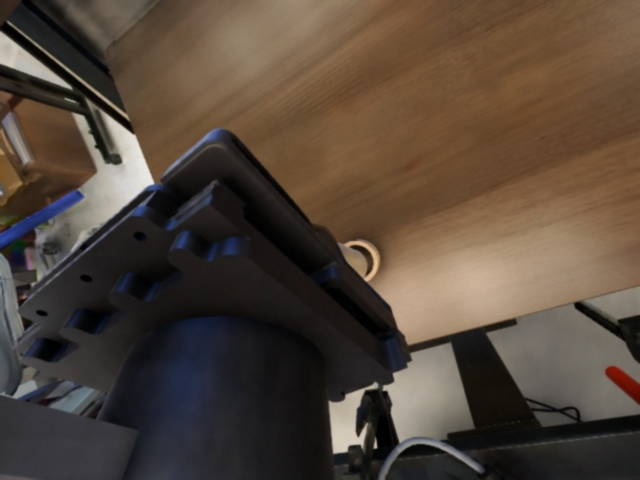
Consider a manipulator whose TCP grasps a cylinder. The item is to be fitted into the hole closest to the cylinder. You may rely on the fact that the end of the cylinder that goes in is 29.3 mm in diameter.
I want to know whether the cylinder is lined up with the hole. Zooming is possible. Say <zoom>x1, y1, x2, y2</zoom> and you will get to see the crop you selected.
<zoom>300, 210, 400, 310</zoom>
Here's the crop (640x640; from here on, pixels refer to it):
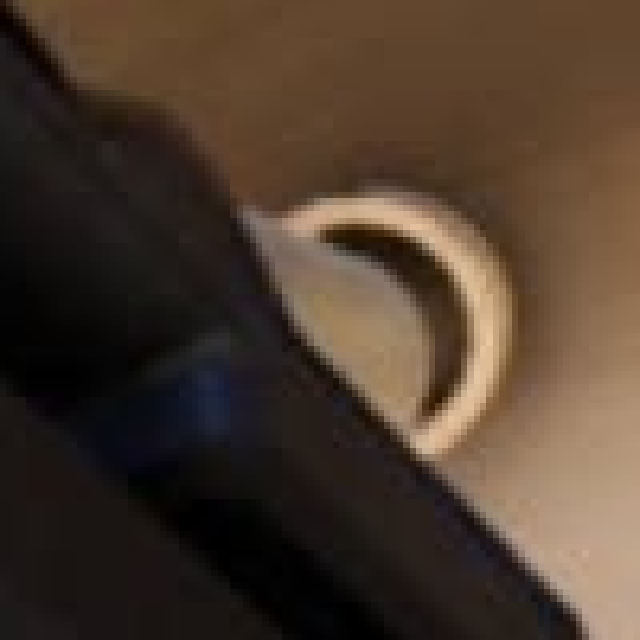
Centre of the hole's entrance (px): [359, 335]
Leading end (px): [328, 362]
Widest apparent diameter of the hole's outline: 225 px
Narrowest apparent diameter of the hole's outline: 214 px
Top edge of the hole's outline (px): [360, 223]
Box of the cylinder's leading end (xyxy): [228, 255, 433, 472]
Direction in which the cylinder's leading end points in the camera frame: [0.44, 0.17, 0.88]
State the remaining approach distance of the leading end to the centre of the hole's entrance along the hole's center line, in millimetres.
Hard to tell from this far: about 8 to 36 mm. A closer look would help.
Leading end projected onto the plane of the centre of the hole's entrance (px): [360, 336]
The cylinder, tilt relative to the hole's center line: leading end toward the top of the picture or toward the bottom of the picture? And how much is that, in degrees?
Can't tell exactly from this view: probably between 9 degrees up and 20 degrees down. I'd look again from closer, or from another side.
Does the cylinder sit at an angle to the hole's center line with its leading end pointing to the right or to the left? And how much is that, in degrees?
Unclear from this view: probably between 2 degrees left and 27 degrees right. A closer look or another angle would help.
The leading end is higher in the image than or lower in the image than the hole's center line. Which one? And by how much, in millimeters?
Lower, 0.1 mm
